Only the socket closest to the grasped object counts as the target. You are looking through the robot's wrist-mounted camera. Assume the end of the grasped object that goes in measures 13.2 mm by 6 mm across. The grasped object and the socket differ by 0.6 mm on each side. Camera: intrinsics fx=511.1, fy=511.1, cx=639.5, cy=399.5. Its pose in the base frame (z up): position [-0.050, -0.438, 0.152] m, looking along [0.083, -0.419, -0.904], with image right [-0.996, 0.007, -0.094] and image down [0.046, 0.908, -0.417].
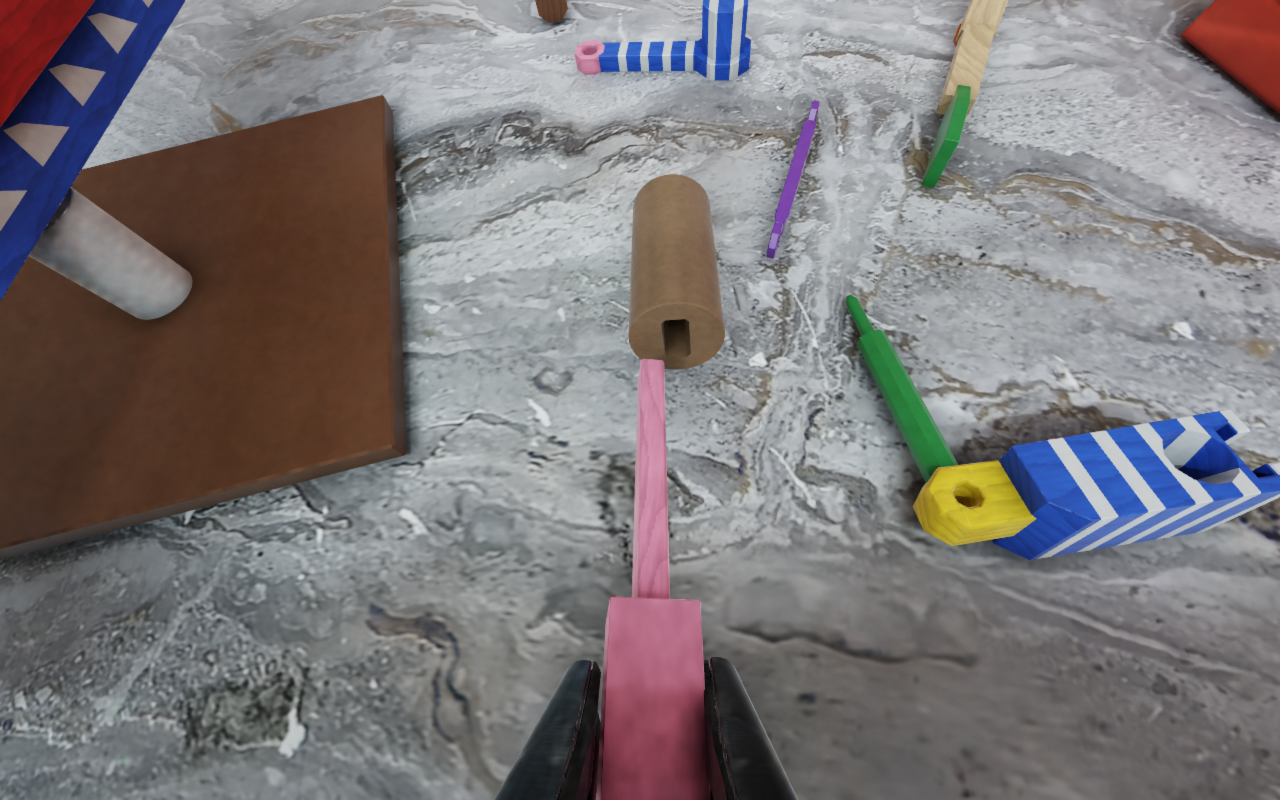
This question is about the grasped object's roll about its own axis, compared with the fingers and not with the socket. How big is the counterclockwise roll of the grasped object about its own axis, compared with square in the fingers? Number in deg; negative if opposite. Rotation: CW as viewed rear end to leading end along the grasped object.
-7

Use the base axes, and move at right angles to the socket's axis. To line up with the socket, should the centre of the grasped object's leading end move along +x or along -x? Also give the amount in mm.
7.0 mm -x

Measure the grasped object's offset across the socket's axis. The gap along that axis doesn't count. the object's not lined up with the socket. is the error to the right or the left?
to the left

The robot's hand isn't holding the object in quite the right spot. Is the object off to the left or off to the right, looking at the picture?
It's off to the left.

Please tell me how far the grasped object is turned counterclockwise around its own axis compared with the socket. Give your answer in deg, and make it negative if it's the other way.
-12

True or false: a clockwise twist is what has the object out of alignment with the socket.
True

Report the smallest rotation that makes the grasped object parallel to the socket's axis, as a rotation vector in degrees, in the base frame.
[0, 0, 0]

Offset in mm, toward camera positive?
-2.0 mm

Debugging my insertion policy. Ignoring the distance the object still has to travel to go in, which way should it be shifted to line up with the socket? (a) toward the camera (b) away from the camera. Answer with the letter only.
a

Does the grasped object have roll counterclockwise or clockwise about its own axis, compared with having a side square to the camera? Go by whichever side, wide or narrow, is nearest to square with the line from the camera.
Clockwise

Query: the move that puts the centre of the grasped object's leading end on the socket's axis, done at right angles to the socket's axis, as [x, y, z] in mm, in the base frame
[-7.0, -0.3, 1.6]

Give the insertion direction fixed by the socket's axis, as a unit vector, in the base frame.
[0.00, -0.98, -0.20]

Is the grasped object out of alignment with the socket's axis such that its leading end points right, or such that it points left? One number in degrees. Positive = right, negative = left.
0

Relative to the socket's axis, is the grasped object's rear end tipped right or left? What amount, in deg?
0 degrees

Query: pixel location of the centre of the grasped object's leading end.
(650, 369)

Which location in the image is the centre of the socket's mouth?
(676, 339)

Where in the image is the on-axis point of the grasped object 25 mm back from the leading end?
(650, 452)

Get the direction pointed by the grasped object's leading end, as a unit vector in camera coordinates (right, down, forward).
[0.02, -0.80, 0.59]

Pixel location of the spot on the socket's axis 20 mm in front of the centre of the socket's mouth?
(679, 399)

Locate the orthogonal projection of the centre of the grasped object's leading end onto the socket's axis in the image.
(677, 363)

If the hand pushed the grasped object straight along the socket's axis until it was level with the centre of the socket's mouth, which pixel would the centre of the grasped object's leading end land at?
(650, 344)
